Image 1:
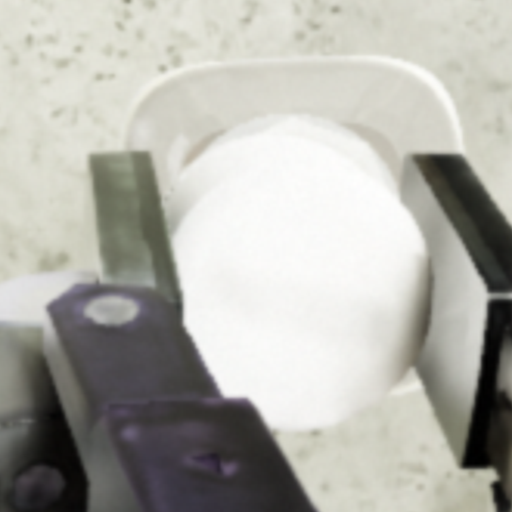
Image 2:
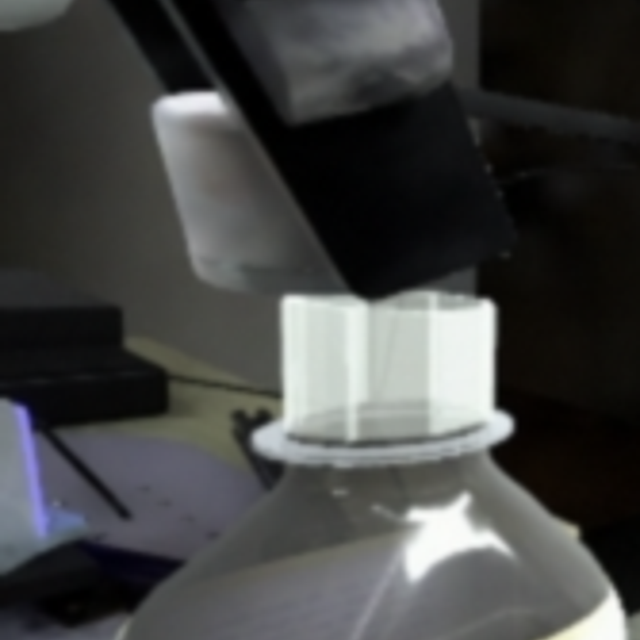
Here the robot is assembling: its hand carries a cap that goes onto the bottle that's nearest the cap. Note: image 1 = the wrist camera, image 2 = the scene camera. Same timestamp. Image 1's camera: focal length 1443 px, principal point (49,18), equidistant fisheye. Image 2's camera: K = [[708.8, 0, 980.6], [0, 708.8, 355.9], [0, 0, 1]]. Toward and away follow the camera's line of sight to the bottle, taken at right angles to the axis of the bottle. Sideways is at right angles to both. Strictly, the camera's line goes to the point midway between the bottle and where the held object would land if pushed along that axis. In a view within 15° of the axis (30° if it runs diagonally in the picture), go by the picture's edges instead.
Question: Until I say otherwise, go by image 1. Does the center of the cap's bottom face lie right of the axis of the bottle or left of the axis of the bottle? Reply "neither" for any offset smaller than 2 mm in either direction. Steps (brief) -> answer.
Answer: Leading end at (271,259), bottle at (297,221)
Gap along the axis ≈ 5.0 mm
Pushed straight on, it lands at (271,259)
Its miss has a component of 26.4 px left
Scale that way ≈ 7.89 px/mm
Offset = 26.4 / 7.89 = 3.3 mm
Answer: Left

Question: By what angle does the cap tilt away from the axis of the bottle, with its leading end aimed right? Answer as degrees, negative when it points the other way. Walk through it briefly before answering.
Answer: Leading end at (271,259)
20 mm back along its center line: (296,292)
If it were straight, that would be at (270,260)
The difference has a component of 26.0 px right
At about 9.13 px/mm, that's 26.0 / 9.13 = 2.8 mm
Its back end leans asin(2.8 / 20) = 8° that way, so its leading end points left
Answer: -8

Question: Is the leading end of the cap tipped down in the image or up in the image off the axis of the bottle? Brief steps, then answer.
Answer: Leading end at (271,259)
20 mm back along its center line: (296,292)
If it were straight, that would be at (270,260)
The difference has a component of 32.3 px down in the image
At about 9.07 px/mm, that's 32.3 / 9.07 = 3.6 mm
Its back end leans asin(3.6 / 20) = 10° that way, so its leading end points up in the image
Answer: Up

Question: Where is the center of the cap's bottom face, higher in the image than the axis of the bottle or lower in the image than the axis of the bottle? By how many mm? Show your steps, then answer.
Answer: Leading end at (271,259), bottle at (297,221)
Gap along the axis ≈ 5.0 mm
Pushed straight on, it lands at (271,259)
Its miss has a component of 38.0 px down in the image
Scale that way ≈ 7.85 px/mm
Offset = 38.0 / 7.85 = 4.8 mm
Answer: Lower, 4.8 mm
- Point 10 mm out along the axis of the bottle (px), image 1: (298,219)
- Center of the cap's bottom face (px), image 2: (348,263)
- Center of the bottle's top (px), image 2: (397,299)
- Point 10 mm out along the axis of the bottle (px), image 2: (397,234)
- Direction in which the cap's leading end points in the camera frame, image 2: [-0.16, 0.92, 0.37]
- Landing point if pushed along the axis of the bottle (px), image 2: (348,296)

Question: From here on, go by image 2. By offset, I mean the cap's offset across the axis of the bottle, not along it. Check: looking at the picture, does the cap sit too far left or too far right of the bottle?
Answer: Too far left

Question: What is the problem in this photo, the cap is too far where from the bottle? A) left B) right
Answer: A

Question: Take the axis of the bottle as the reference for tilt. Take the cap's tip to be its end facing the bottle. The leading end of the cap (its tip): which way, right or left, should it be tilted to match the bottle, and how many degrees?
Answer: Left, 7°

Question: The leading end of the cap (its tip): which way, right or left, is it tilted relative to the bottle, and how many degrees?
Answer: Right, 7°
